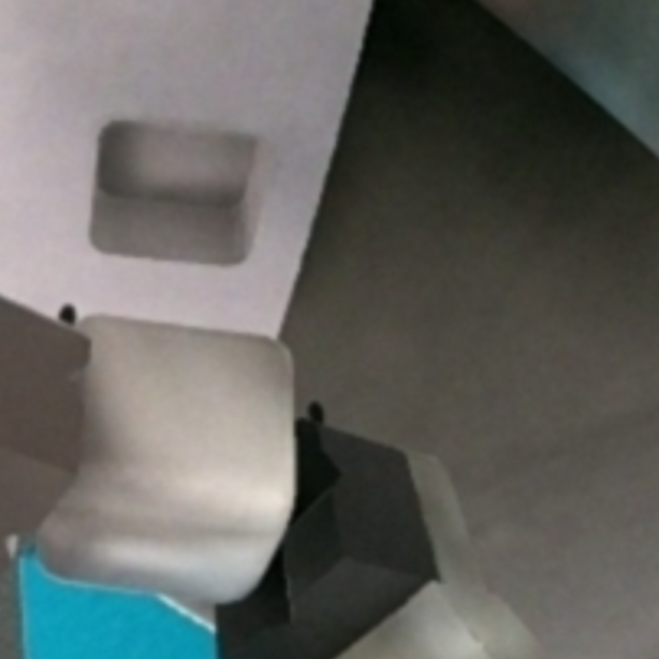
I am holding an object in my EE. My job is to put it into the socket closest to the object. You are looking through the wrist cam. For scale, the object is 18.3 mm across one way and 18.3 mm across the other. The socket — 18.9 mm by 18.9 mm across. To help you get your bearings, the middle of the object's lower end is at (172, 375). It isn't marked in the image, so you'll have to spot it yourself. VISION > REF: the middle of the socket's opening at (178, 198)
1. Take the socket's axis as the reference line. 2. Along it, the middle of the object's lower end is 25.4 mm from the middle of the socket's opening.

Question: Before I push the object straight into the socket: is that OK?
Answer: Not yet. Swing the object's rear end 4 deg to the right, pivoting on its leading end. Then push it straight in.
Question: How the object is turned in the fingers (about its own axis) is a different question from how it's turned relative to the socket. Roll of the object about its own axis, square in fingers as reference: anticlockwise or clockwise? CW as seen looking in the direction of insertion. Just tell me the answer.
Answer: anticlockwise
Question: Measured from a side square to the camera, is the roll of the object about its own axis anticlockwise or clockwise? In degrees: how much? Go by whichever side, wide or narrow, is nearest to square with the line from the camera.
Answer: 3 deg clockwise
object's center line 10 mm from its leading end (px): (162, 471)
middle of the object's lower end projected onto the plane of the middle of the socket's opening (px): (174, 195)
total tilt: 4 deg
